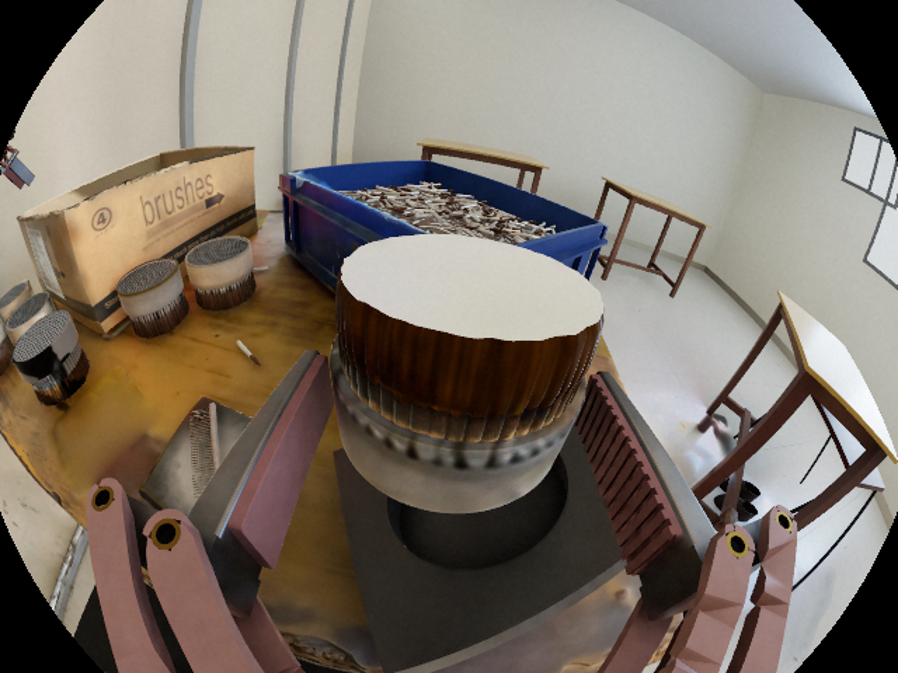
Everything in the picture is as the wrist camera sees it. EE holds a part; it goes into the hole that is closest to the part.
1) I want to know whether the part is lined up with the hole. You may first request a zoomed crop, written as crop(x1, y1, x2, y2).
crop(220, 123, 770, 673)
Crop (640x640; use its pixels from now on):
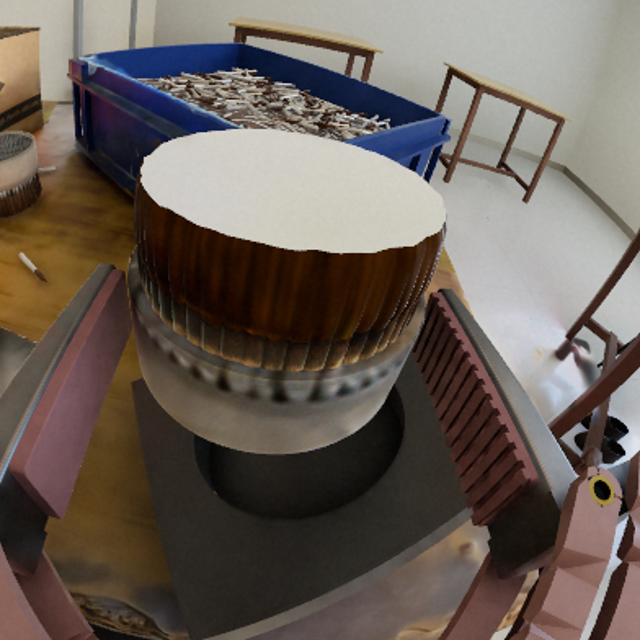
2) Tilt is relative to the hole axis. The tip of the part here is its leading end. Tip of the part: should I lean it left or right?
Right.
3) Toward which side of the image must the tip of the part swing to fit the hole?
Right
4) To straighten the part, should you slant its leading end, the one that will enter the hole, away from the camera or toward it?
toward
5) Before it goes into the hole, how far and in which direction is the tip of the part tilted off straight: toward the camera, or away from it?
8° away from the camera
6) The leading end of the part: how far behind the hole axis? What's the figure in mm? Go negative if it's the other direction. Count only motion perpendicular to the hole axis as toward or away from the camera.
-0.5
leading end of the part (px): (268, 340)
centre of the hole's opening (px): (295, 421)
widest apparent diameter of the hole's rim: 214 px
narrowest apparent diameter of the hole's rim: 167 px
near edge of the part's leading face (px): (298, 454)
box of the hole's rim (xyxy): [193, 347, 404, 519]
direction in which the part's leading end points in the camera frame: [-0.11, 0.84, 0.53]
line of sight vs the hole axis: 37 deg
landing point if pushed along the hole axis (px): (295, 422)
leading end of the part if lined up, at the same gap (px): (268, 339)
